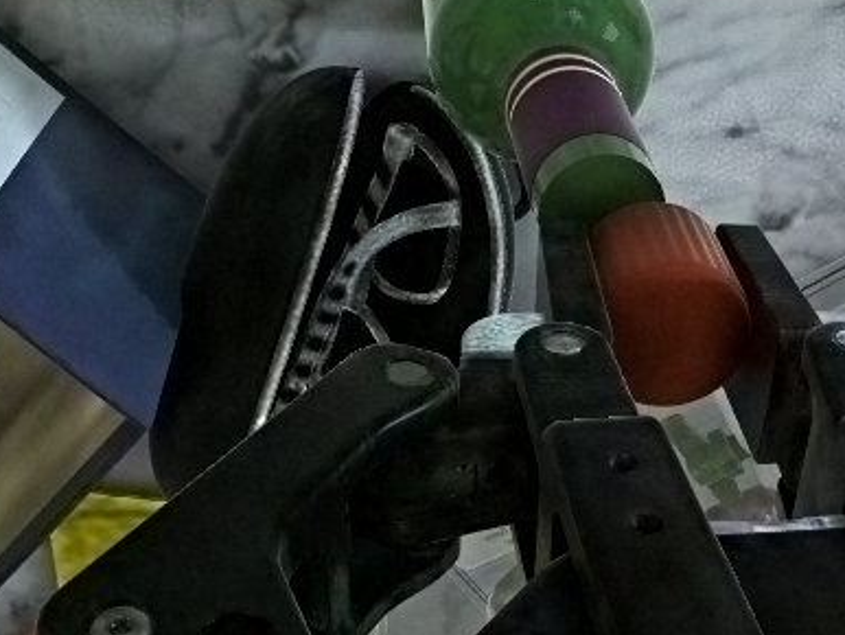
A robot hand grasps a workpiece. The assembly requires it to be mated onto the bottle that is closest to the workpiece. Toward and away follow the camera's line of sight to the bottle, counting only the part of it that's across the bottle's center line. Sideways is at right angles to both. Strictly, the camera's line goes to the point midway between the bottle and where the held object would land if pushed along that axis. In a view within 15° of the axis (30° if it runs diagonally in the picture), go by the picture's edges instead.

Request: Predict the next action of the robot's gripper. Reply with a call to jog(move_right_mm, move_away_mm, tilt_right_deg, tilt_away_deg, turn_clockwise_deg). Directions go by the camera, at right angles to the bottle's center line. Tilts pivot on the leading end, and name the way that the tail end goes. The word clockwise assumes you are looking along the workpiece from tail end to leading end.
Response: jog(-3.5, -9.4, 1, 5, 0)
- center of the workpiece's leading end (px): (648, 270)
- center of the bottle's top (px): (602, 213)
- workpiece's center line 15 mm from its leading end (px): (664, 317)
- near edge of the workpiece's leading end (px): (624, 206)
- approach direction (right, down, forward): [-0.08, -0.50, 0.86]
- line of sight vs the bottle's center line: 30 deg
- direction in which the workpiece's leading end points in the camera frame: [-0.03, -0.43, 0.90]
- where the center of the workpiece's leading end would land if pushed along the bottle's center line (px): (641, 252)
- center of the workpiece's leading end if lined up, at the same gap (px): (608, 230)
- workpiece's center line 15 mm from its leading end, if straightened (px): (669, 323)
